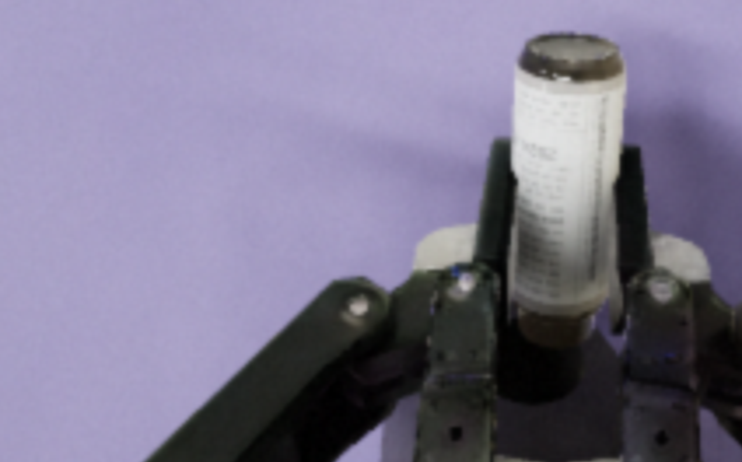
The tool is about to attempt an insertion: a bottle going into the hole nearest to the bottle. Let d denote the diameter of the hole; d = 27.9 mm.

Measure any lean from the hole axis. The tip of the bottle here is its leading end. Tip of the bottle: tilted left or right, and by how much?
Right by 6°
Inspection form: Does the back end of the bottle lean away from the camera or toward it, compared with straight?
The back end leans 3° away from the camera.
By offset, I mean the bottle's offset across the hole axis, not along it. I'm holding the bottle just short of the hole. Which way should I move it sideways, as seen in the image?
Left.
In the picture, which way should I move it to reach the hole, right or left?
left
